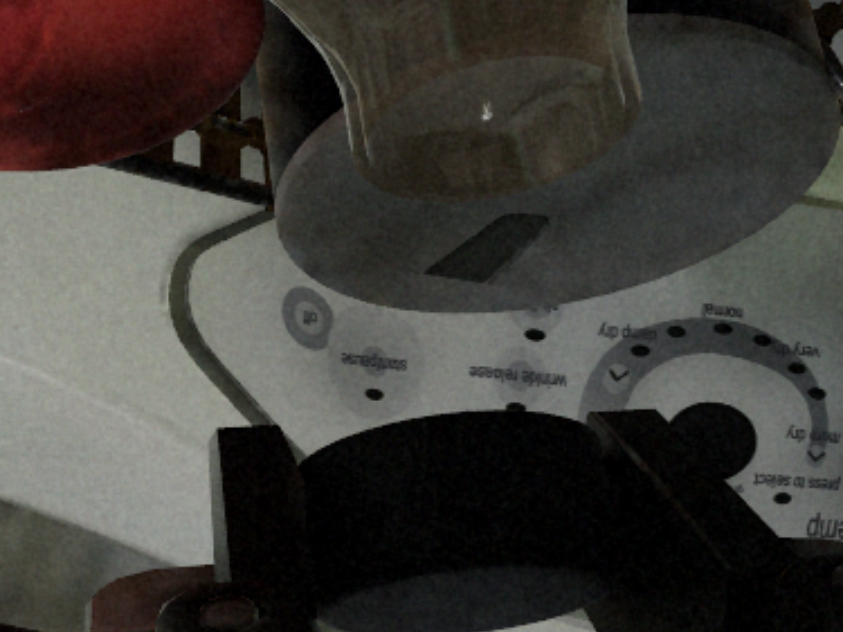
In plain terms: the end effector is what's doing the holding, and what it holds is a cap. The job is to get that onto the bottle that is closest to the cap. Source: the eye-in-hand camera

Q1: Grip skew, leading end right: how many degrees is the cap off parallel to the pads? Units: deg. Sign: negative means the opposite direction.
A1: -1
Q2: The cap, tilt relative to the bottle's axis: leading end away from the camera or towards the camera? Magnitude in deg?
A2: towards, 1 degree
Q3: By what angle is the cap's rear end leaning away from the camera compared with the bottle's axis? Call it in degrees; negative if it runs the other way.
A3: 1
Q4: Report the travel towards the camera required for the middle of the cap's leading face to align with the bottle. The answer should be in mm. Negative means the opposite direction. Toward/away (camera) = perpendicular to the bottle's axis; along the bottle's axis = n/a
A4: 18
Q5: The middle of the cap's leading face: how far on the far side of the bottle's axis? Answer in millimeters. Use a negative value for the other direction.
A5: 18
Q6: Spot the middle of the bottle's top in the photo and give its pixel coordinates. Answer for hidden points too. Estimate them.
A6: (494, 131)
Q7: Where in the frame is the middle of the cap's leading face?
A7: (442, 464)
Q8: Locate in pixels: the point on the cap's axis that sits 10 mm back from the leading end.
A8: (455, 564)
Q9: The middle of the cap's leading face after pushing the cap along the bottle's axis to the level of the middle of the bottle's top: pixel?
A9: (409, 237)
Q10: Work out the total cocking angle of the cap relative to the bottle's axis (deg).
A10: 1 degree
